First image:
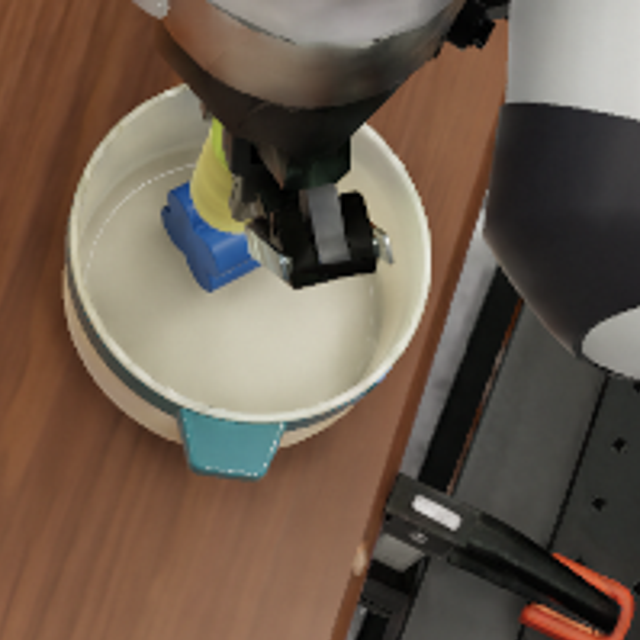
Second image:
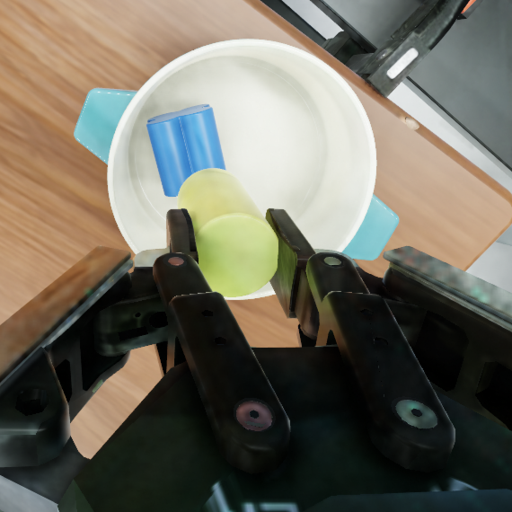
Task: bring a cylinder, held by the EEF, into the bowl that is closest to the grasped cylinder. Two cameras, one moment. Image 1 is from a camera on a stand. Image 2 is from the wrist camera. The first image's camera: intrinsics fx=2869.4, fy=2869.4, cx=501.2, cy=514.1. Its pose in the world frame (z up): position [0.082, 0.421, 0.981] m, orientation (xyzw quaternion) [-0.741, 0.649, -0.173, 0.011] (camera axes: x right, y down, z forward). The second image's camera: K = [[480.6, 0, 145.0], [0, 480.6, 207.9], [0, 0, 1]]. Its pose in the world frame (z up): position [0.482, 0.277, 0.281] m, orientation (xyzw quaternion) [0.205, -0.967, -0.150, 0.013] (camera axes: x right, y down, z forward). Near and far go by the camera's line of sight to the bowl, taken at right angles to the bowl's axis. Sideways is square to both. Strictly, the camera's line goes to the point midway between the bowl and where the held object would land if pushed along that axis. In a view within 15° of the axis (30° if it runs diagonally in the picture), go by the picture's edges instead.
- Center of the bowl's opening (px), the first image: (253,245)
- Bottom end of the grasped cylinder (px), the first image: (234,191)
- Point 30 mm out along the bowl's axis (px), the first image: (268,215)
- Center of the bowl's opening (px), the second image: (240,180)
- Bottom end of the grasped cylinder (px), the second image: (211,200)
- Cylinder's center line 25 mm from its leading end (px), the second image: (219,221)
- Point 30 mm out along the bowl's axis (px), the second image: (251,198)
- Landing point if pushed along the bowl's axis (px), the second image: (207,190)
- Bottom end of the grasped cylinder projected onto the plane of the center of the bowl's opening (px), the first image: (227,208)

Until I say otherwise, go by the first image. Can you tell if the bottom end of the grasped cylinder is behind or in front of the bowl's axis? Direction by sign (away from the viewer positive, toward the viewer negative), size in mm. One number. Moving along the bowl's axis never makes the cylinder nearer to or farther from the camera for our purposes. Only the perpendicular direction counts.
8.1

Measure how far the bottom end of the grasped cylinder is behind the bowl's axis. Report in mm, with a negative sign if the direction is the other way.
8.1
